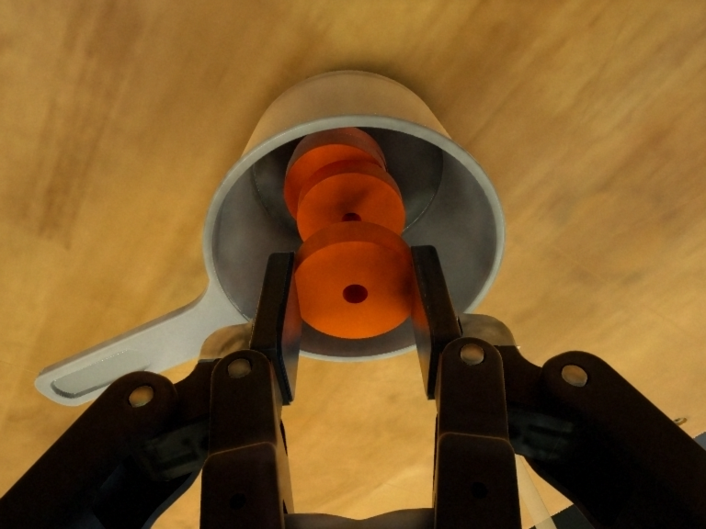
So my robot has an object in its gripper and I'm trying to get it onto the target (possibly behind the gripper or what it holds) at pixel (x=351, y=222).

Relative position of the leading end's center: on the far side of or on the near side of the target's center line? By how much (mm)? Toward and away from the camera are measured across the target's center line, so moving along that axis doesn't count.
2 mm to the far side
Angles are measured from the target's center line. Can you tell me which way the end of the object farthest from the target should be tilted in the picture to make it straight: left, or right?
Right
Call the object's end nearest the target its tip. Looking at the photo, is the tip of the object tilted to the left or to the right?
To the right.
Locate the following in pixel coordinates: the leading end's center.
(354, 271)
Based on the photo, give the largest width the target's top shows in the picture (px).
109
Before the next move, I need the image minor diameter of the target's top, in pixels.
91
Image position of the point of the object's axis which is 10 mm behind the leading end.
(355, 294)
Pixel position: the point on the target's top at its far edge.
(354, 265)
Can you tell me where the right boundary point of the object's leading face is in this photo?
(415, 268)
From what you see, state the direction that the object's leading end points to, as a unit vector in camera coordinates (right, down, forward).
[-0.01, -0.61, 0.79]
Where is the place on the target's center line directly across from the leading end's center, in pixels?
(354, 266)
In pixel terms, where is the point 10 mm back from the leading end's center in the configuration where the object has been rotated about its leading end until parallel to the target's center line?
(356, 293)
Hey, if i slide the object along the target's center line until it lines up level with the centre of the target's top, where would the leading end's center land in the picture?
(351, 227)
